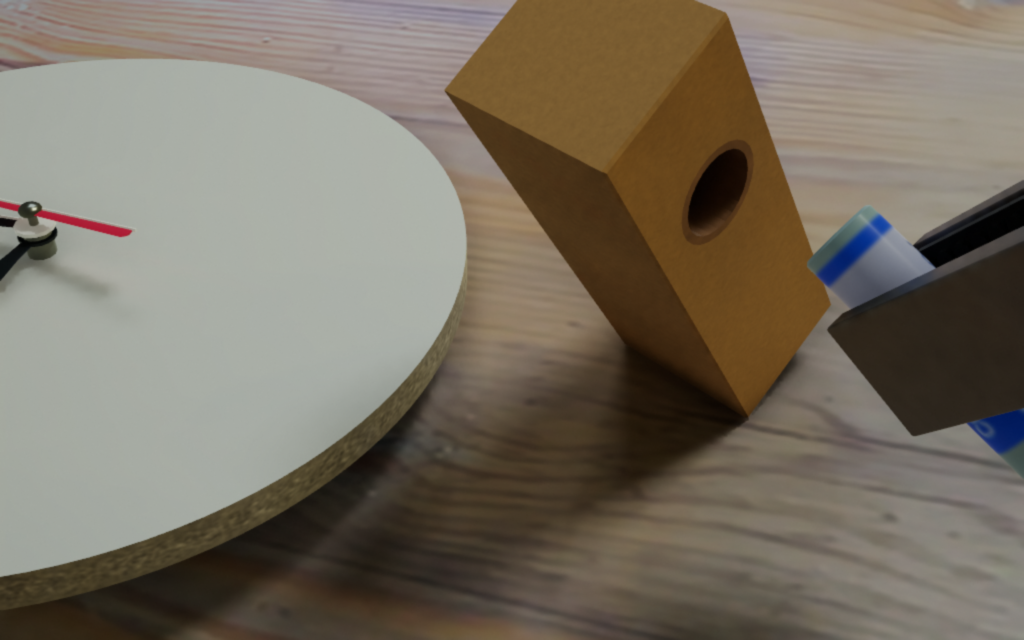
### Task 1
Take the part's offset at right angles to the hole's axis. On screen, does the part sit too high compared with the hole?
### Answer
Yes
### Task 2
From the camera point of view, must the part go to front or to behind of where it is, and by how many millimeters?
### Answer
To behind, 2.5 mm
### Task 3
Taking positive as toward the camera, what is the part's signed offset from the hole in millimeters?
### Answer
+2.5 mm
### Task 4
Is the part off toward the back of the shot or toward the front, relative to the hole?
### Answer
Toward the front
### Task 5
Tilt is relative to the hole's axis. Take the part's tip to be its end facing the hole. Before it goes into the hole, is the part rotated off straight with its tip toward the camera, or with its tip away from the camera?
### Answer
It's rotated with its tip toward the camera.
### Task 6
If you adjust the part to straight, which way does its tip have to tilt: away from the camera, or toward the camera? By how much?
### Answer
Away from the camera, 21 degrees
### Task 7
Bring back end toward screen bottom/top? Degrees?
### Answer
Toward screen top, 18°
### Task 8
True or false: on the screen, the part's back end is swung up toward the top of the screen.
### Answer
False
